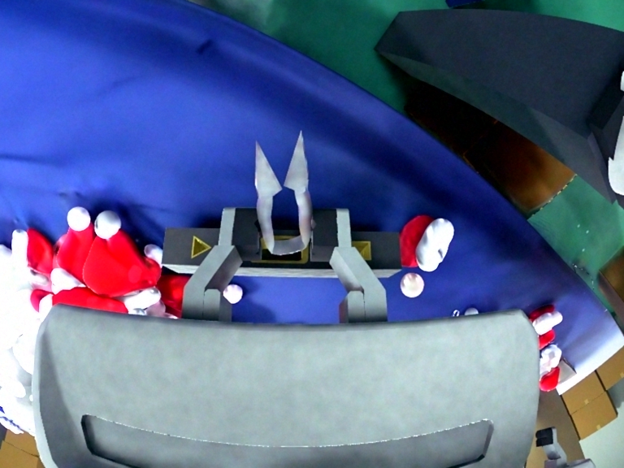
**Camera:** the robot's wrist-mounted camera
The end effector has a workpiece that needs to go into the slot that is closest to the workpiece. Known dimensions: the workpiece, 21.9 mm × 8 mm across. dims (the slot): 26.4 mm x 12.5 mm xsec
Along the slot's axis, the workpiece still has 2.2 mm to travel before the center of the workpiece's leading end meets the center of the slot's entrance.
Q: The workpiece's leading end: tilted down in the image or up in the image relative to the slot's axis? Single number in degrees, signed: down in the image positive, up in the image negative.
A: 1
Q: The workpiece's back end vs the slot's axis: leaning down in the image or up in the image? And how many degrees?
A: up, 1°
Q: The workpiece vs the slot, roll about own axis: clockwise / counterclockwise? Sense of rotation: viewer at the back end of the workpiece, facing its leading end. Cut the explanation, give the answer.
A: counterclockwise
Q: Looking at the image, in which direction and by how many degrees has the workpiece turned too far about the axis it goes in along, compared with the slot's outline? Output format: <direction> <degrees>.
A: counterclockwise 11
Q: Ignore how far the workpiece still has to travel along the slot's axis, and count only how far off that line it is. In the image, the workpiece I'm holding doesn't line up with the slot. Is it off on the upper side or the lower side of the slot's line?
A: upper
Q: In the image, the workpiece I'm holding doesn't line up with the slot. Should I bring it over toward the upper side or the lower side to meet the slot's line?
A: lower
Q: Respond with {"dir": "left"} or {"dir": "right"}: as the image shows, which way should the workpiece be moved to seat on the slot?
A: {"dir": "left"}
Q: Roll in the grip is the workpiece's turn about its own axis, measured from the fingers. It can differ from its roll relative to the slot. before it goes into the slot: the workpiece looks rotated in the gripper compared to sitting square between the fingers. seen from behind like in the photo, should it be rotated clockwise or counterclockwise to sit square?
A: clockwise
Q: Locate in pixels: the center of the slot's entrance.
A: [278, 249]
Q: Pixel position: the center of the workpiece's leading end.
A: [288, 246]
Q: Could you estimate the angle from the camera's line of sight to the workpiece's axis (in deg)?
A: 16°
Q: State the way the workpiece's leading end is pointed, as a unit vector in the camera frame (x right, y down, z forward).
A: [-0.05, 0.31, 0.95]
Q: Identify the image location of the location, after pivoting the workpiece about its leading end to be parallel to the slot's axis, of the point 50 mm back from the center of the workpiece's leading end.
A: [285, 213]
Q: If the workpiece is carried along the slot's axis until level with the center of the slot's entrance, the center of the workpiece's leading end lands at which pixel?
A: [288, 247]
